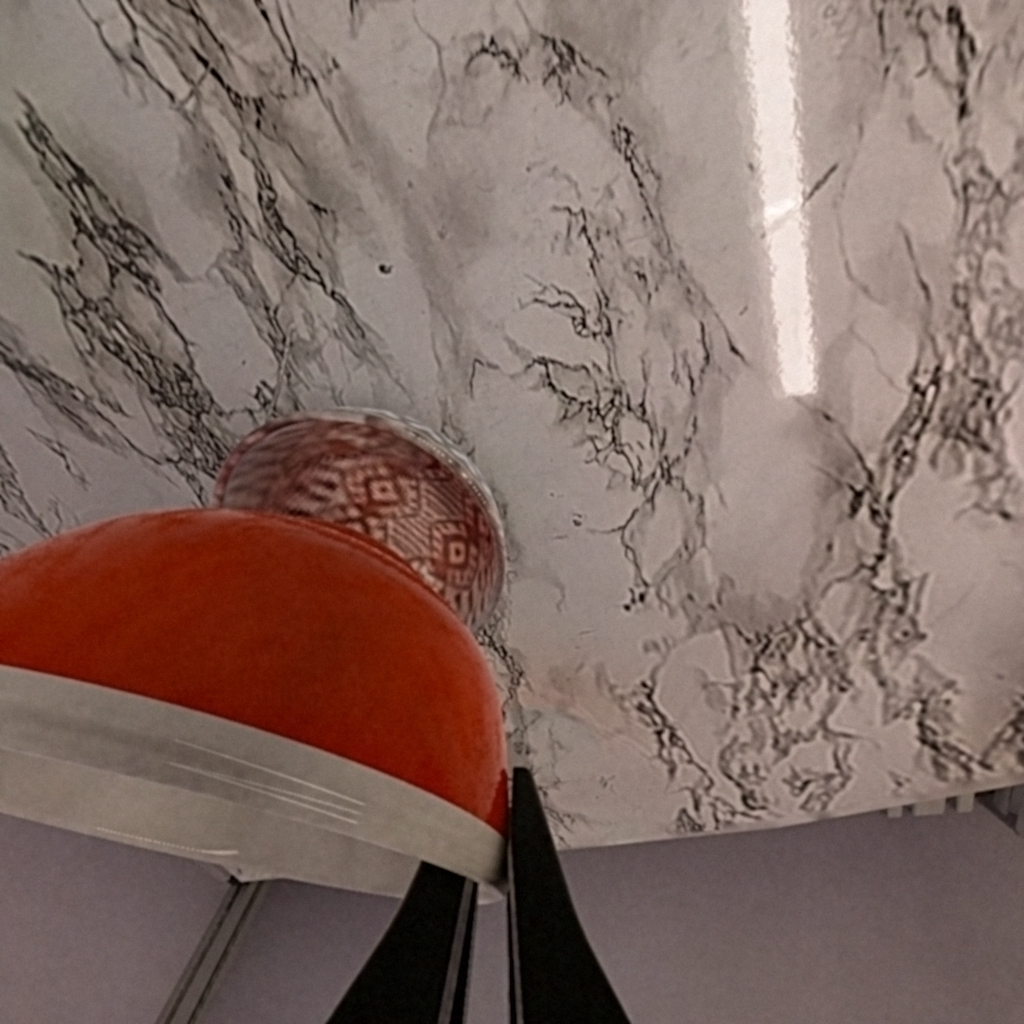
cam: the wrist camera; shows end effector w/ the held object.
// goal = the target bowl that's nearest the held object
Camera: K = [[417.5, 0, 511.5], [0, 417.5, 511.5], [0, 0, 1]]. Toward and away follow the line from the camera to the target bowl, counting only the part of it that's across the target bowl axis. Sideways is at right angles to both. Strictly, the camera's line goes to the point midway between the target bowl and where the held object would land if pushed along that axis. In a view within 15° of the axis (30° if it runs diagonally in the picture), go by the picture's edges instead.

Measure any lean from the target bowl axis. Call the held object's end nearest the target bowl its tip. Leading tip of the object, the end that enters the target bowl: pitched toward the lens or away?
Toward the lens
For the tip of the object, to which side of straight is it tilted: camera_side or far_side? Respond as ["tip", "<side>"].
["tip", "camera_side"]
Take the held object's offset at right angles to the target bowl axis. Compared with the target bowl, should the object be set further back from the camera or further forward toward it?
Further back
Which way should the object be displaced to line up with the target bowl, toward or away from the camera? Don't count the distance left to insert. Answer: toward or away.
away
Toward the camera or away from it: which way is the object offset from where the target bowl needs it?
Toward
